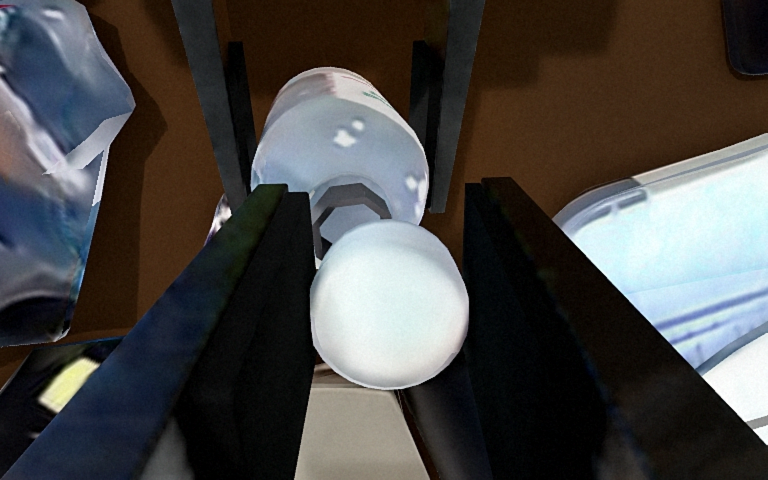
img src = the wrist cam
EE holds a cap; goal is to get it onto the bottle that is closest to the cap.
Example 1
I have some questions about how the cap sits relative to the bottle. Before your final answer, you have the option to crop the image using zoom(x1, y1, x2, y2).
zoom(220, 90, 560, 430)
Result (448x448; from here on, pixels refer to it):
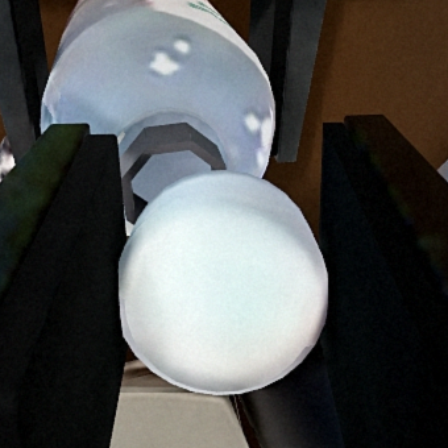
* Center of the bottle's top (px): [176, 194]
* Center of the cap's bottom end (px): [221, 262]
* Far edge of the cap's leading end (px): [242, 347]
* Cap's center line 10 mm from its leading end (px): [221, 293]
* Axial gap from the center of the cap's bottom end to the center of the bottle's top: 26.5 mm
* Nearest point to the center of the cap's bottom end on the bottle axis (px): [197, 283]
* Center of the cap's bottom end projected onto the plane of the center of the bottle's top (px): [194, 177]
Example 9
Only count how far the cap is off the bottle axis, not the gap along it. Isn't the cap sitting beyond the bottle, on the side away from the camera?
No
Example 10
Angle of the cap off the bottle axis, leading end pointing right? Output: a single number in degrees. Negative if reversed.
6
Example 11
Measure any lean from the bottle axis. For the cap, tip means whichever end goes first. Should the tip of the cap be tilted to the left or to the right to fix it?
The tip should be tilted to the left.
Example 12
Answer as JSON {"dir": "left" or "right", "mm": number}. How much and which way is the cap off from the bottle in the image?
{"dir": "right", "mm": 3.4}
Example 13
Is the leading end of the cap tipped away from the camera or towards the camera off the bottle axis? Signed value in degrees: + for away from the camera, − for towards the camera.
13
